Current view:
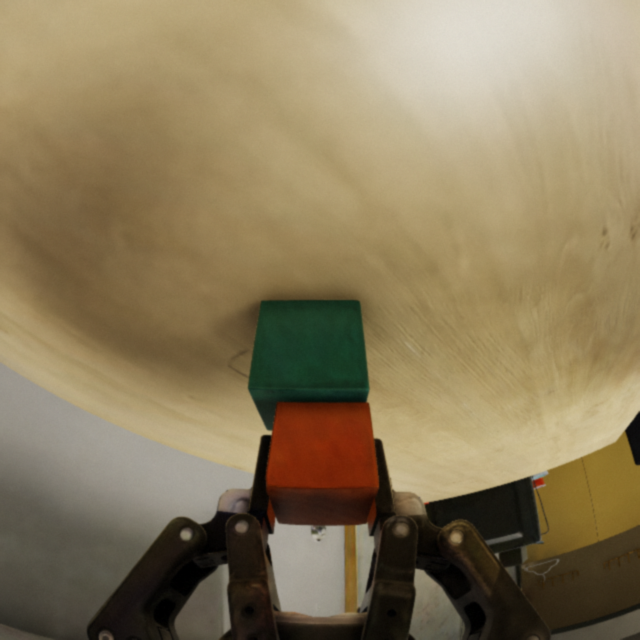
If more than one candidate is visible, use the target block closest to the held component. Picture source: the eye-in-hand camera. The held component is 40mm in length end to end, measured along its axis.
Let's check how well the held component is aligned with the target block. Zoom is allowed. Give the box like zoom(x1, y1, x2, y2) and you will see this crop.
zoom(180, 340, 410, 570)
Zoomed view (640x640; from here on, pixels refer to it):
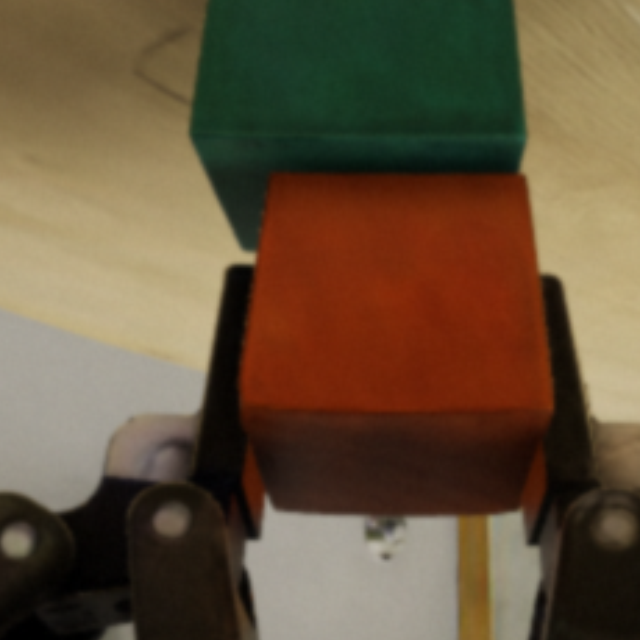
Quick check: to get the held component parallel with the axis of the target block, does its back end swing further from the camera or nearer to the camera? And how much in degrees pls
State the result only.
17 degrees further
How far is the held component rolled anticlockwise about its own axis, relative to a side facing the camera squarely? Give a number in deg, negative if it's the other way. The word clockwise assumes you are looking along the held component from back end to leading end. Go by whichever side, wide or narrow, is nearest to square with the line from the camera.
1
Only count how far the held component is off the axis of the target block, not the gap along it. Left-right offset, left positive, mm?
-5.9 mm
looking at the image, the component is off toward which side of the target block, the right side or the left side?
the right side
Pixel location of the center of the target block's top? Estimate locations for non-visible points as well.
(363, 208)
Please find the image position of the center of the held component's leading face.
(398, 250)
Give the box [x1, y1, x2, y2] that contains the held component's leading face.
[268, 169, 527, 313]
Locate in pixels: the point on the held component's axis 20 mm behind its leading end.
(397, 354)
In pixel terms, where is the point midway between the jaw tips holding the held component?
(397, 303)
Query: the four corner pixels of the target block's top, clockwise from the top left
(184, 138), (530, 139), (499, 256), (240, 254)
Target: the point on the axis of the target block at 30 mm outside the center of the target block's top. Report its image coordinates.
(359, 382)
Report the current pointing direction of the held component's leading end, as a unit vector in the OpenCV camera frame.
[0.02, -0.54, 0.84]
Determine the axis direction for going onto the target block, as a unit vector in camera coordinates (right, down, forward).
[0.01, -0.77, 0.64]
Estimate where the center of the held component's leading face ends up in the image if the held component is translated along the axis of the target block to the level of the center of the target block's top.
(398, 208)
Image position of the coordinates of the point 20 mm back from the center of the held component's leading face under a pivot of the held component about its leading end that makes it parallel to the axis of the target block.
(397, 368)
